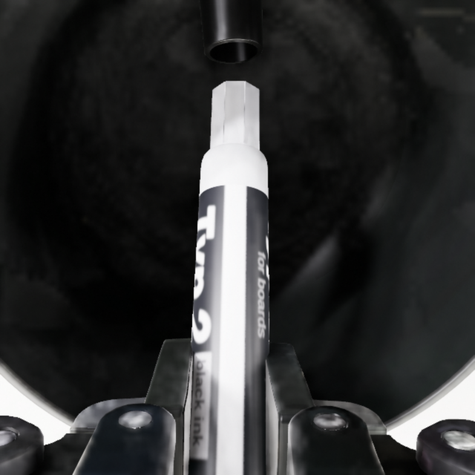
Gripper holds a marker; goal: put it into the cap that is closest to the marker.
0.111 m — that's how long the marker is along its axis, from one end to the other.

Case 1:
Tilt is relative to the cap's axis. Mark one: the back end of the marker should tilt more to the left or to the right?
right

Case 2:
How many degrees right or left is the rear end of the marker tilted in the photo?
4° left.

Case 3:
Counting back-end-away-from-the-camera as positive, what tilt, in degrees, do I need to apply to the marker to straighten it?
16 degrees

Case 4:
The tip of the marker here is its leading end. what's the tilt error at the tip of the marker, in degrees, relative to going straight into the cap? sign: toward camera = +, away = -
-16°

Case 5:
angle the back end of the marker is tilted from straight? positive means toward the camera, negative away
+16°

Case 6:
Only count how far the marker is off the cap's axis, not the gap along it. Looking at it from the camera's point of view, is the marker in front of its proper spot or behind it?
front
